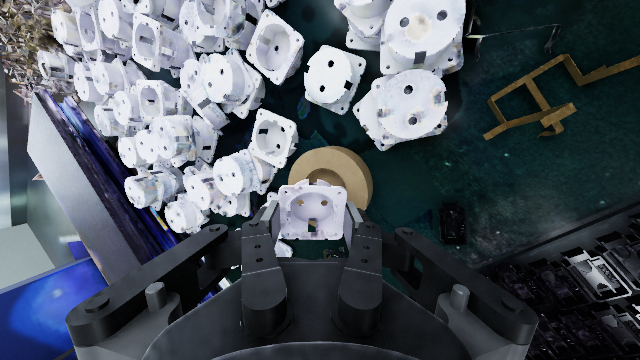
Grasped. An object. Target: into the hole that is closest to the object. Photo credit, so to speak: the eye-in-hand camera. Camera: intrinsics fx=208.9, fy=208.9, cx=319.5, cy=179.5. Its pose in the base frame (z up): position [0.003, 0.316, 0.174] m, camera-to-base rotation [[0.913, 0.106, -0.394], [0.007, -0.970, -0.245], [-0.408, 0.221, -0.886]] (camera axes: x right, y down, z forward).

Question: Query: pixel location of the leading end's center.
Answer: (312,201)
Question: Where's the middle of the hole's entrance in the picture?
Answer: (324,191)
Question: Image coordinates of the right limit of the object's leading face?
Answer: (338,199)
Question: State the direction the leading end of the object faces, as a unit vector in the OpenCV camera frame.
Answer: [-0.03, -0.41, 0.91]
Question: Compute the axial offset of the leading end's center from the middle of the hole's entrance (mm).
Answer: 23.7
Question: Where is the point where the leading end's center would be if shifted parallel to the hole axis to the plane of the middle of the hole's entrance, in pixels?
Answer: (323,193)
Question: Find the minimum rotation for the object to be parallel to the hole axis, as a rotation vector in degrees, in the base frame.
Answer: [-10, -26, 0]
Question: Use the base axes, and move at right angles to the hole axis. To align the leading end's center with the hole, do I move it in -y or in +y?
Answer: +y
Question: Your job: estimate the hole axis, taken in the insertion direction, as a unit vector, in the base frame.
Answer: [0.00, 0.00, -1.00]
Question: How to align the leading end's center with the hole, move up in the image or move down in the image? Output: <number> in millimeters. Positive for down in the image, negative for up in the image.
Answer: -2.2
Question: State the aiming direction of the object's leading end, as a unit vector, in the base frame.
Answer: [-0.43, 0.18, -0.89]
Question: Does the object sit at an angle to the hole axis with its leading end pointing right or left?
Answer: left
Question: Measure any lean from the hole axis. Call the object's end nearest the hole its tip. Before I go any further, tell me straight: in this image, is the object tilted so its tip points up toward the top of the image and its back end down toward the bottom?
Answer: Yes
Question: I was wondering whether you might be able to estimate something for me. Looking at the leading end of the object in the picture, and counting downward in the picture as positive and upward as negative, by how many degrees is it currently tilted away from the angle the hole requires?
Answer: -10°
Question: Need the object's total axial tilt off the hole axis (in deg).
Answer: 28
